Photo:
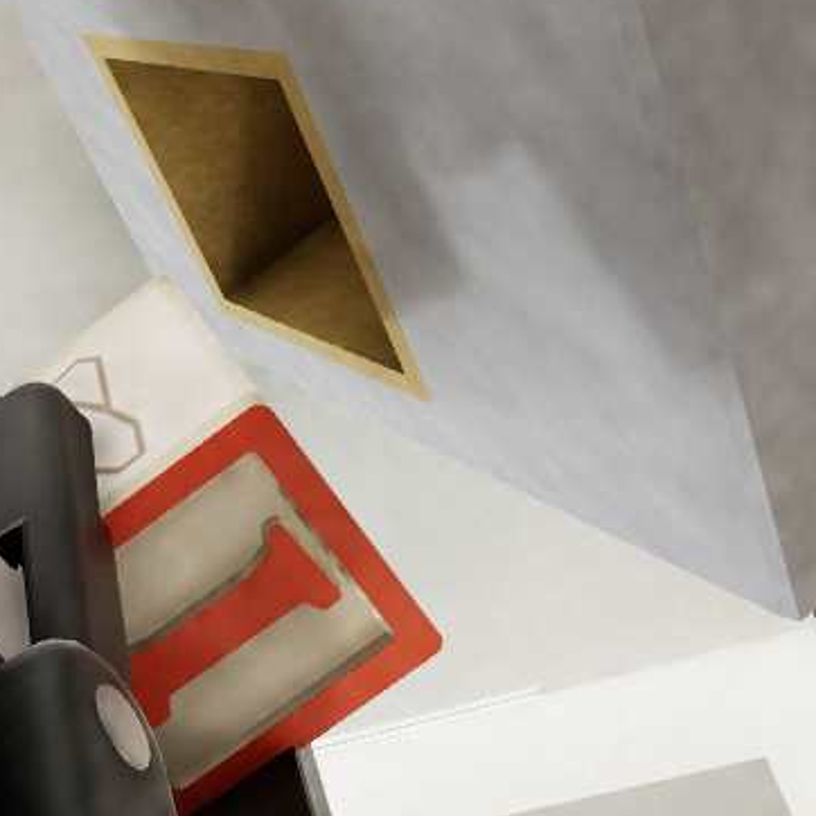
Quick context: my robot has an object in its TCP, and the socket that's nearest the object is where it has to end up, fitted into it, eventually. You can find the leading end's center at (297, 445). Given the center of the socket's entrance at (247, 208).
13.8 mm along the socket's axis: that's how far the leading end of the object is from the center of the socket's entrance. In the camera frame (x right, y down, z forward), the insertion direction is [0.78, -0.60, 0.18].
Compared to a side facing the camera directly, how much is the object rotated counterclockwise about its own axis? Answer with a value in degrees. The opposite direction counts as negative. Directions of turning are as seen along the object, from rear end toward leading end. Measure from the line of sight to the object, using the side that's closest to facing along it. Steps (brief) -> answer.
Across its leading end, its midline runs from (207, 325) to (378, 553)
Square to the camera, that would run from (197, 313) to (400, 581)
So it's rolled about 32° clockwise
So: -32
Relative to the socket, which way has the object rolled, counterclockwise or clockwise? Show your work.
Across its leading end, its midline runs from (207, 325) to (378, 553)
Matched to the socket, that would run from (210, 329) to (373, 547)
So it's rolled about 4° counterclockwise
So: Counterclockwise
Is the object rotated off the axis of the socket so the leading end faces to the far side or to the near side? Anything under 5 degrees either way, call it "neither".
Near side
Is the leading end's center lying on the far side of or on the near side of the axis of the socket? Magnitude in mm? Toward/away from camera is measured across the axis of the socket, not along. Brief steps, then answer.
Leading end at (297, 445), socket at (247, 208)
Gap along the axis ≈ 13.8 mm
Pushed straight in, it lands at (413, 353)
Its miss has a component of 42.8 px to the near side
Scale that way ≈ 4.25 px/mm
Offset = 42.8 / 4.25 = 10.1 mm
So: Near side, 10.1 mm
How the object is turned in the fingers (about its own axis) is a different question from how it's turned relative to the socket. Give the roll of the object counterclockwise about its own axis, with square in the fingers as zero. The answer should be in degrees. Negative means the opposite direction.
2
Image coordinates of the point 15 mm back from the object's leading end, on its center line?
(161, 546)
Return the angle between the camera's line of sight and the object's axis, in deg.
90 degrees
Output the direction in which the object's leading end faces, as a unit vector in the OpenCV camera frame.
[0.79, -0.60, -0.11]
